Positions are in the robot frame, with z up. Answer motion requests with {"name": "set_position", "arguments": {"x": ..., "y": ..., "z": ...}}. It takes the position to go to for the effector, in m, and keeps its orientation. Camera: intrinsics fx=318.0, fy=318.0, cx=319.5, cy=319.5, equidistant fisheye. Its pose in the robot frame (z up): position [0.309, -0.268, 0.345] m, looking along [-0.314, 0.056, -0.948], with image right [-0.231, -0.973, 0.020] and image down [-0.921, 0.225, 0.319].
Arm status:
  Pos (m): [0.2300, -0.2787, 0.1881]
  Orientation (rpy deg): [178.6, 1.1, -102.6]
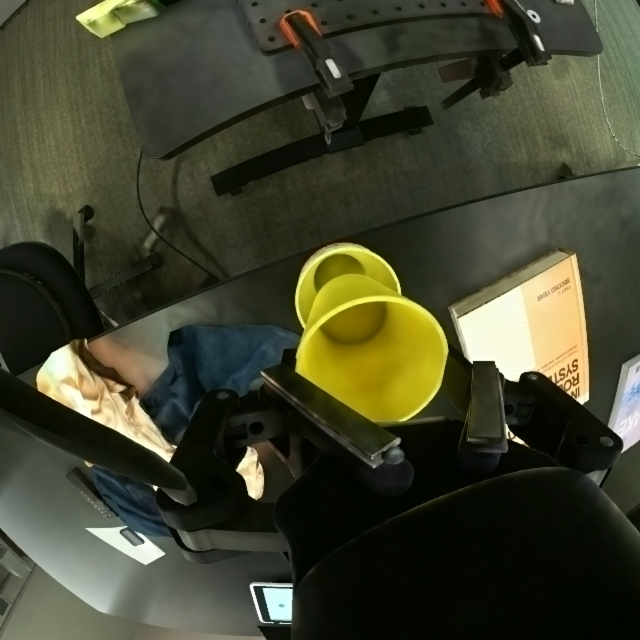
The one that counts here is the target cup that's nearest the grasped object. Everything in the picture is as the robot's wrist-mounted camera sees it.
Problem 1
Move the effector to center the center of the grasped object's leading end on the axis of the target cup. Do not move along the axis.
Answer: {"name": "set_position", "arguments": {"x": 0.2361, "y": -0.2791, "z": 0.1881}}
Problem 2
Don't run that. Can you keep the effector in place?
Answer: {"name": "set_position", "arguments": {"x": 0.2300, "y": -0.2787, "z": 0.1881}}
